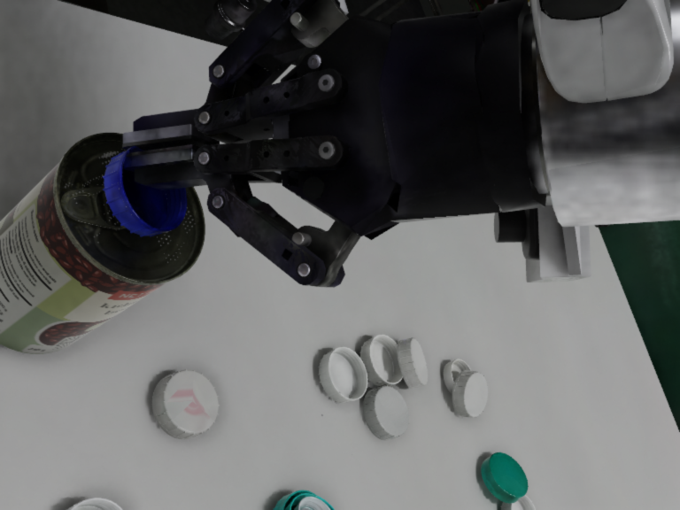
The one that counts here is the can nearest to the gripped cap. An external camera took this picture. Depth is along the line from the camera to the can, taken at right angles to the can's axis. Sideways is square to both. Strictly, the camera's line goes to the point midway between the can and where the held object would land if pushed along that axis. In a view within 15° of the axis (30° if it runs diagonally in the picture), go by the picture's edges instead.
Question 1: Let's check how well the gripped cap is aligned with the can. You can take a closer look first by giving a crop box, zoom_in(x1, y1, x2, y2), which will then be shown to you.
zoom_in(0, 20, 320, 340)
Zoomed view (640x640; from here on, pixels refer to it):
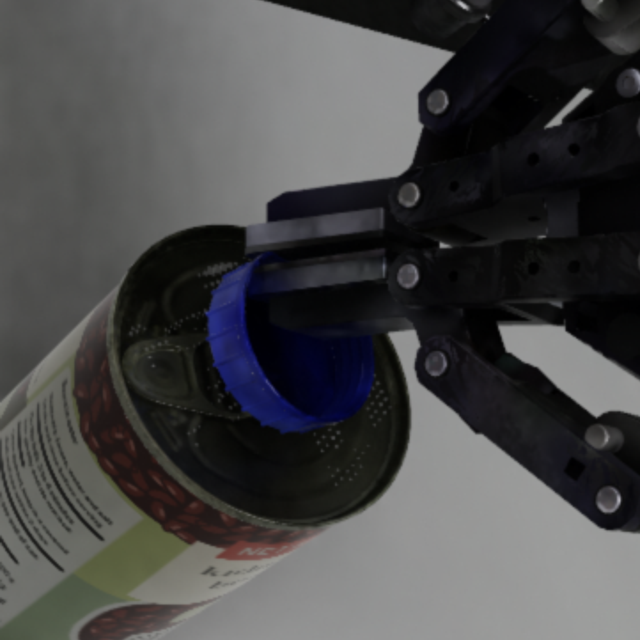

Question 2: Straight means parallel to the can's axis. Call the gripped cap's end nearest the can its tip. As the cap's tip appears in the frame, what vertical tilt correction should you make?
Tip tilted down

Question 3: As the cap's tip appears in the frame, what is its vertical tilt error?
Tip tilted up

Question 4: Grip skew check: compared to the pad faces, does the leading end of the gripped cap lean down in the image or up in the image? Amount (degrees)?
Down, 10°

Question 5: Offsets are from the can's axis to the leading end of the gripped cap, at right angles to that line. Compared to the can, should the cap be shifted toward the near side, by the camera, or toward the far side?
Toward the far side, 1.3 mm.

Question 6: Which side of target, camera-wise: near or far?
Near.

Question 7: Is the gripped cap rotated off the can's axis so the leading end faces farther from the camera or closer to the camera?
Closer

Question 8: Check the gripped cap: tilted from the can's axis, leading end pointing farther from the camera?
No

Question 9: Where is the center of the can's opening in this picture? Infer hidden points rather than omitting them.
[273, 371]

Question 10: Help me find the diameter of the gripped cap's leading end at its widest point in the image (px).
177 px

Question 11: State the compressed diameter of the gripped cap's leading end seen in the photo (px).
119 px

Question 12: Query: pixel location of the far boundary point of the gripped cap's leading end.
[317, 312]

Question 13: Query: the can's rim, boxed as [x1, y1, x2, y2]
[117, 228, 407, 522]

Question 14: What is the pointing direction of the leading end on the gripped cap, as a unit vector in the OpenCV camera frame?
[-0.84, 0.24, 0.48]

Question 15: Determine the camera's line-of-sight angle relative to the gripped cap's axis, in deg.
48°

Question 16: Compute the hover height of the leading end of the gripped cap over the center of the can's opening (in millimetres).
6.4 mm

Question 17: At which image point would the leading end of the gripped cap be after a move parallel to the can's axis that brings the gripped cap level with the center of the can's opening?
[258, 362]

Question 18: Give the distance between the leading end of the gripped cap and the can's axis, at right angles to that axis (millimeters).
3.9 mm
